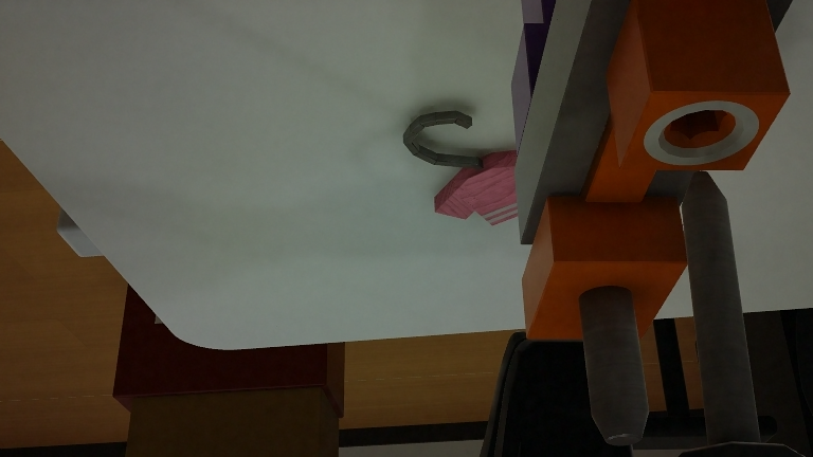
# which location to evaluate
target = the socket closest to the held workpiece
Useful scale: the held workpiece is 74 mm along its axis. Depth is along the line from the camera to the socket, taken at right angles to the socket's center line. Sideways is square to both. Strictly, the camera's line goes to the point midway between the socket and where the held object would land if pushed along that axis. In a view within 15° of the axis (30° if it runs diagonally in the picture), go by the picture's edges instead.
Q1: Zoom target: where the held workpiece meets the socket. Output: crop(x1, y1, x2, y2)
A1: crop(463, 30, 813, 380)
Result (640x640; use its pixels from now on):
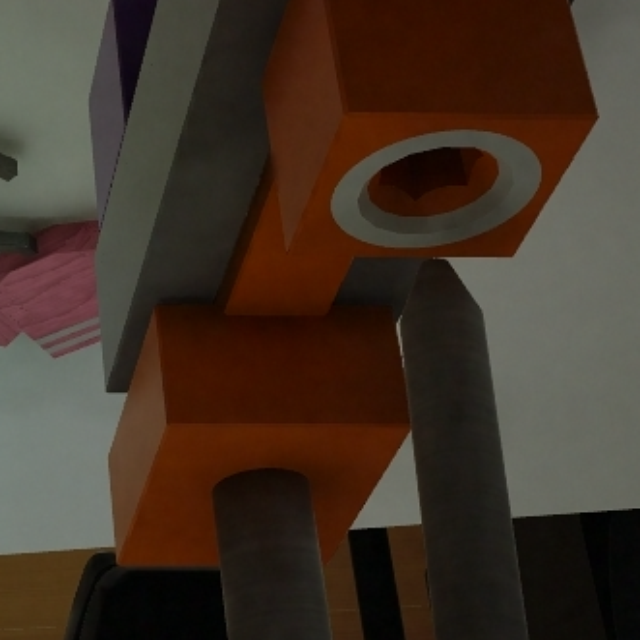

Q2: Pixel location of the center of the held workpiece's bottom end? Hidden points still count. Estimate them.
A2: (433, 262)

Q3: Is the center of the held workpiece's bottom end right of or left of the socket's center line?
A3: left

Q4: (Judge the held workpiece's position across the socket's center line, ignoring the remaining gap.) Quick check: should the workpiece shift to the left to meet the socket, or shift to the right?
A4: It should shift to the right.

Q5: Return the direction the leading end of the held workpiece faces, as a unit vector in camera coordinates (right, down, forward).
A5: [0.04, -0.87, 0.49]

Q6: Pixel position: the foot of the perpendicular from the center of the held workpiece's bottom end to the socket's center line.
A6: (441, 222)

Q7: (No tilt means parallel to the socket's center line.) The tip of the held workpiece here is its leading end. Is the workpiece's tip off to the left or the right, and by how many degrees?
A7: The right, 3°

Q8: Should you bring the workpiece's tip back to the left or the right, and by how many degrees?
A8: The left, 3°

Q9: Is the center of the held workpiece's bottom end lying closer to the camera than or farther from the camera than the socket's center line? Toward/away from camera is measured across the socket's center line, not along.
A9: farther

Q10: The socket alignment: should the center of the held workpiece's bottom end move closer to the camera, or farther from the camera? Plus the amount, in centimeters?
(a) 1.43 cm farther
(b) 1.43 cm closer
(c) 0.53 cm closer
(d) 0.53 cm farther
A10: c

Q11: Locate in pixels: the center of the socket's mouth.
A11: (434, 191)

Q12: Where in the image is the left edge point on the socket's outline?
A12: (364, 206)

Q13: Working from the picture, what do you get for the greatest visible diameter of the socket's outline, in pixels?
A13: 144 px

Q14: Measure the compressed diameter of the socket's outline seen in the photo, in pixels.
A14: 75 px

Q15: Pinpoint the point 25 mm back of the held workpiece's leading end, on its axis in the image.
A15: (472, 571)

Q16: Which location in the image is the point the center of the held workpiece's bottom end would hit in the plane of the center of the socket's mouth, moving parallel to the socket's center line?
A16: (428, 232)

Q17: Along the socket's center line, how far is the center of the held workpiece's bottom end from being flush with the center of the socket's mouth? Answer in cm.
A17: 0.27 cm
